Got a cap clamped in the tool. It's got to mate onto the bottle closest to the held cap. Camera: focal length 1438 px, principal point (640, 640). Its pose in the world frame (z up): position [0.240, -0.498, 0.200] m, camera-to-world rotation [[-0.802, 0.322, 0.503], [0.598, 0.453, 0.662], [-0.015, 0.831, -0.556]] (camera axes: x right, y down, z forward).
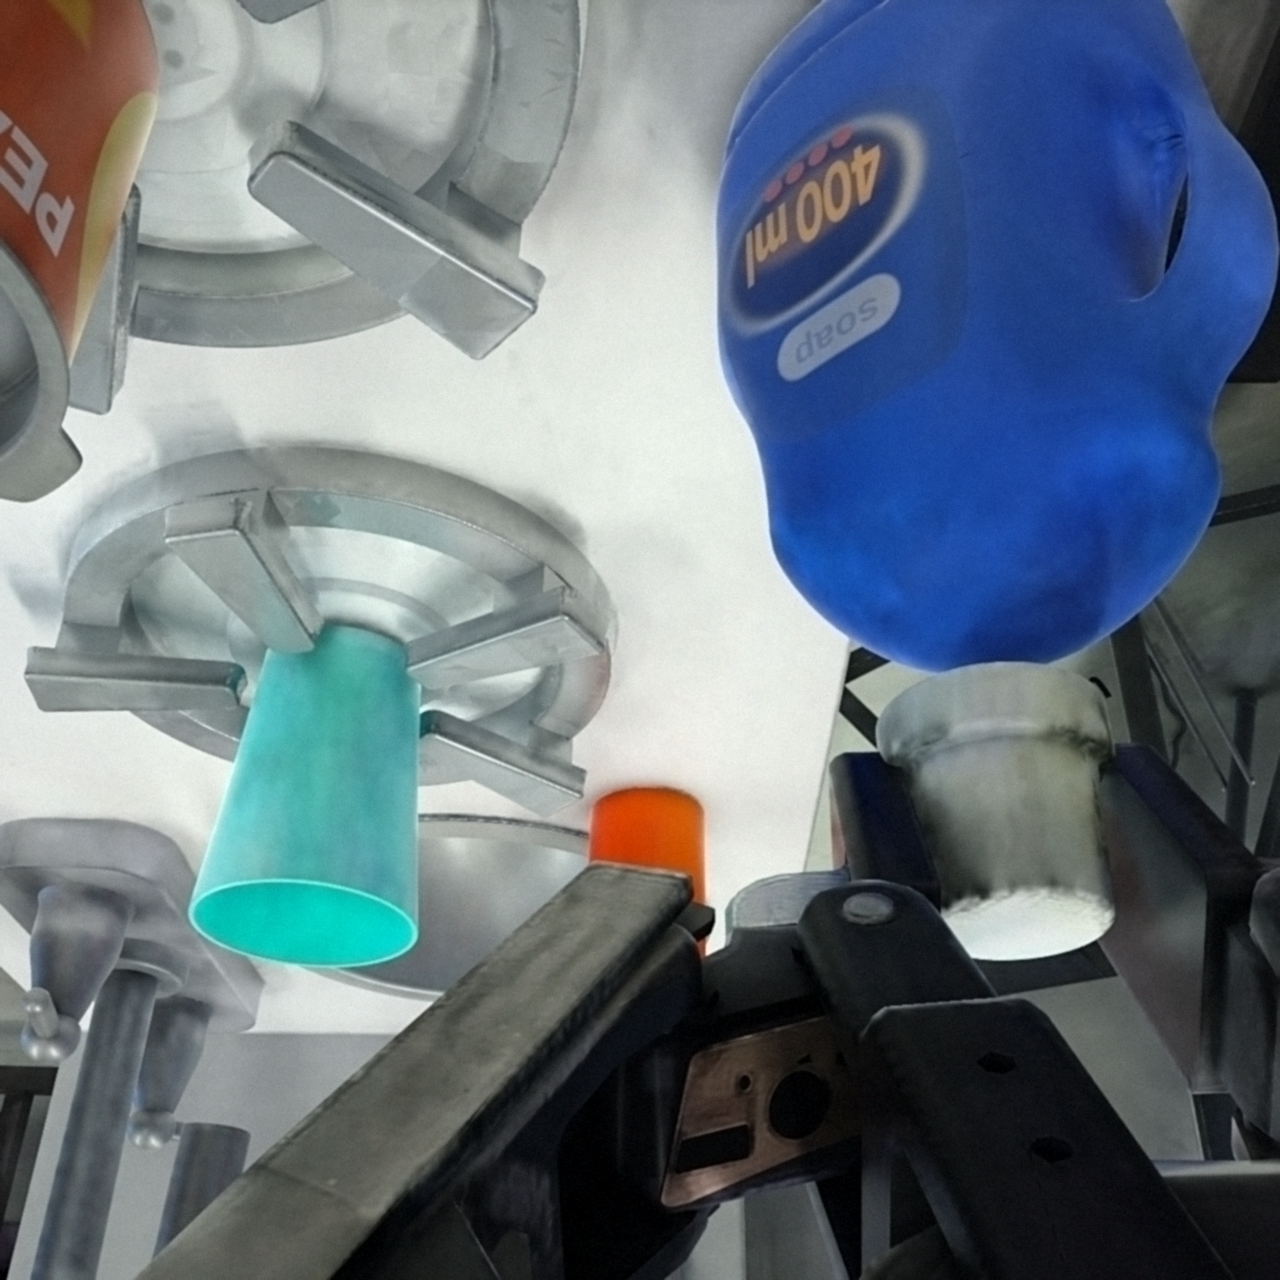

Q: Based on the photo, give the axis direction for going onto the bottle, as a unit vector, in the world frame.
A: [0.00, 0.00, -1.00]
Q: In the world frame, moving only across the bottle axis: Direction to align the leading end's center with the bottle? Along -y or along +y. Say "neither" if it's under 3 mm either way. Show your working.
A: Move right ≈ 5.1 mm, along [-0.94, 0.35, 0.00]
Move to the far side ≈ 0.0 mm, along [0.35, 0.94, 0.00]
y: 5.1 × 0.35 + 0.0 × 0.94 = 1.8 mm
Answer: neither
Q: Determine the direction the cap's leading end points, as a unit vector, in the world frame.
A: [0.00, -0.01, -1.00]
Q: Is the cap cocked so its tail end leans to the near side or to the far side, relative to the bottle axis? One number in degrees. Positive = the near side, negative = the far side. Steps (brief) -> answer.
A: If it were straight, the cap would be seen about 60° from end-on
It's seen about 61° from end-on
Its tail end leans 61 - 60 = 1° to the far side, so its leading end points to the near side
Answer: -1
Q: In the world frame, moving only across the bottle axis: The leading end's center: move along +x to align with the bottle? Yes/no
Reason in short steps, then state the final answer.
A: Move right ≈ 5.1 mm, along [-0.94, 0.35, 0.00]
Move to the far side ≈ 0.0 mm, along [0.35, 0.94, 0.00]
x: 5.1 × -0.94 + 0.0 × 0.35 = -4.8 mm
Answer: No
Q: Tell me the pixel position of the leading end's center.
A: (989, 719)
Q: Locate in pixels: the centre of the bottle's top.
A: (1024, 641)
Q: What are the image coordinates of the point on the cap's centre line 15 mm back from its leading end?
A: (1006, 841)
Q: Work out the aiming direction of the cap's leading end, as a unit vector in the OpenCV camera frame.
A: [0.01, -0.84, 0.55]
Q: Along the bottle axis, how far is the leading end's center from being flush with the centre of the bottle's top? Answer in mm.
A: 9.8 mm
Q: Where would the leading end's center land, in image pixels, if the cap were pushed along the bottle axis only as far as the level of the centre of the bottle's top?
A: (979, 647)
